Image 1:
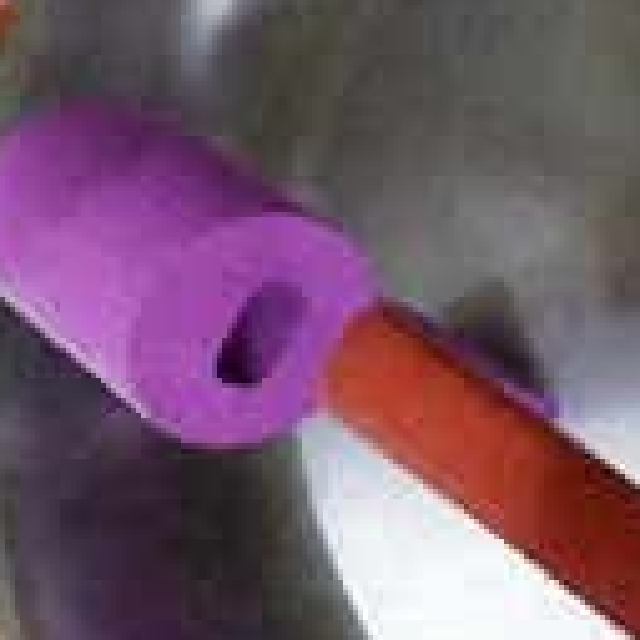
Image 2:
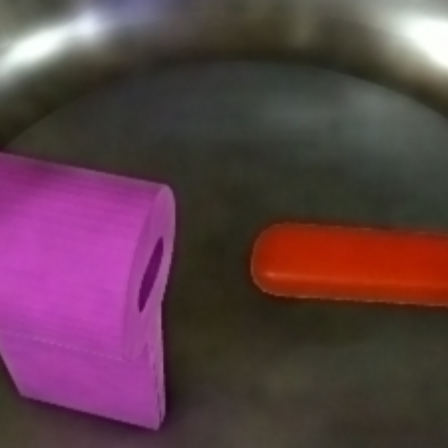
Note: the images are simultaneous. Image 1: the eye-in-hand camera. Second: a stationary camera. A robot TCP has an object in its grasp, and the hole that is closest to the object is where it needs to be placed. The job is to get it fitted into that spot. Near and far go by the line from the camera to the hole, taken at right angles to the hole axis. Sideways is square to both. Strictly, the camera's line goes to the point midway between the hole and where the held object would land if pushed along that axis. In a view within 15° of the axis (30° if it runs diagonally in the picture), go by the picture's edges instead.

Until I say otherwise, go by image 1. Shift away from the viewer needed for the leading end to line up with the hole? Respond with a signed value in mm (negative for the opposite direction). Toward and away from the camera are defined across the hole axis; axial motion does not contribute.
6.4
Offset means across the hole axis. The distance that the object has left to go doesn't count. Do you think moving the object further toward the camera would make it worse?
Yes
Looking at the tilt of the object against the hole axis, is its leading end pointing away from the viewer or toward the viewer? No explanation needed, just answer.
Away
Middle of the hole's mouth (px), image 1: (262, 333)
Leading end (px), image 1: (346, 350)
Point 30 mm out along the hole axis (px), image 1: (387, 427)
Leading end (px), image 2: (254, 256)
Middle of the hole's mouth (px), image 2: (151, 273)
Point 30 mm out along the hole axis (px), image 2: (286, 303)
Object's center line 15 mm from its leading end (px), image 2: (325, 261)
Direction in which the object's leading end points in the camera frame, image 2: [-0.96, -0.07, 0.27]
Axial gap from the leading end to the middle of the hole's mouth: 21.2 mm
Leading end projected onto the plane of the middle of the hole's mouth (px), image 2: (159, 237)
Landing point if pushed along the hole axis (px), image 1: (257, 286)
